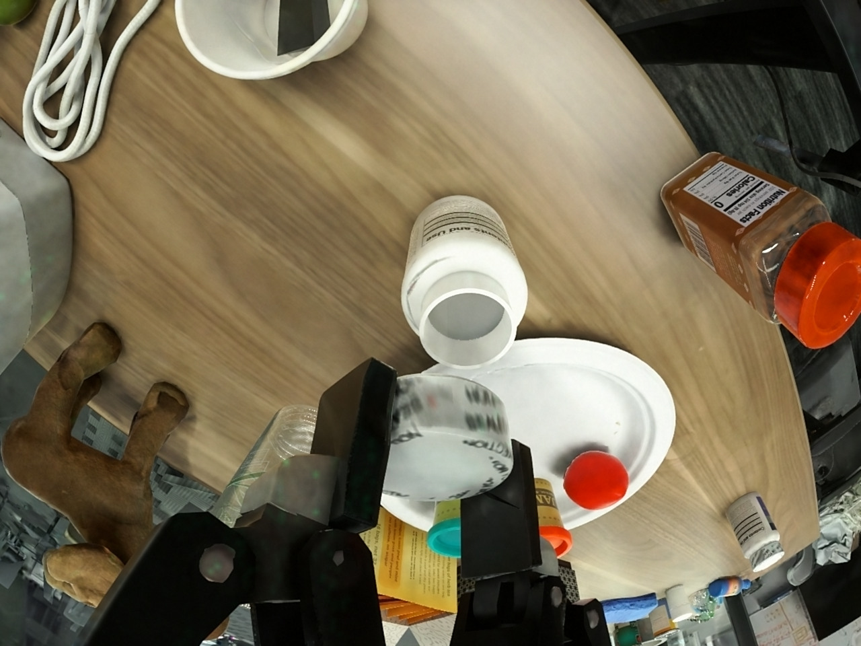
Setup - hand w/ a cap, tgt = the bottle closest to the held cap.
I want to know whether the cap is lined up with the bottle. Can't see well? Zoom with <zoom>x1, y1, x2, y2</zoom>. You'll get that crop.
<zoom>290, 210, 610, 530</zoom>
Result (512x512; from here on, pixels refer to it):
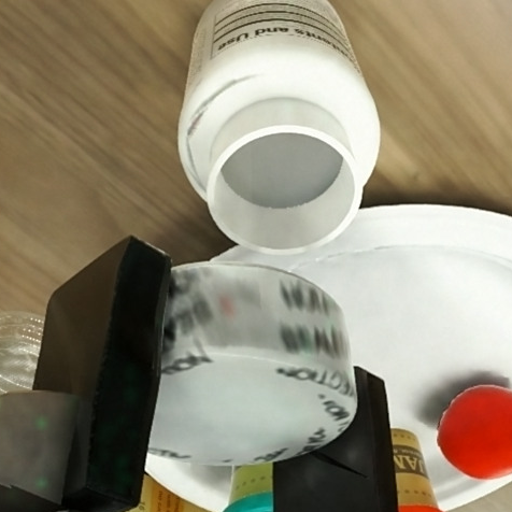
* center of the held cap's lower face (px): (226, 330)
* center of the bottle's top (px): (284, 194)
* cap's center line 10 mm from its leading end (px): (225, 384)
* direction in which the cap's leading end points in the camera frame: [0.01, -0.70, 0.72]
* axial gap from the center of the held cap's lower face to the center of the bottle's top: 34.3 mm
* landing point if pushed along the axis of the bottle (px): (229, 209)
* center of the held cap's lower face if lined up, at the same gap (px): (295, 315)
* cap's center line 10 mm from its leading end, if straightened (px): (225, 377)

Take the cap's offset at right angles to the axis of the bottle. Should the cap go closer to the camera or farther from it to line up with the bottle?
Closer

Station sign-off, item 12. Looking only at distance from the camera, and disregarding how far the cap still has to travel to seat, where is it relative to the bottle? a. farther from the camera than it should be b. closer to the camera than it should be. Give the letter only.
a

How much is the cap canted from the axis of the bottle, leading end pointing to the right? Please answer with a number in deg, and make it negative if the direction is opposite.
0.1

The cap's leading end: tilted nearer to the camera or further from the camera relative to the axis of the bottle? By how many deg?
11.8 degrees nearer

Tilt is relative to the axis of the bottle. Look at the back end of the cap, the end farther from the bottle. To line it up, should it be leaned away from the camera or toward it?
Toward it
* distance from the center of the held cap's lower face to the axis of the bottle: 11.6 mm
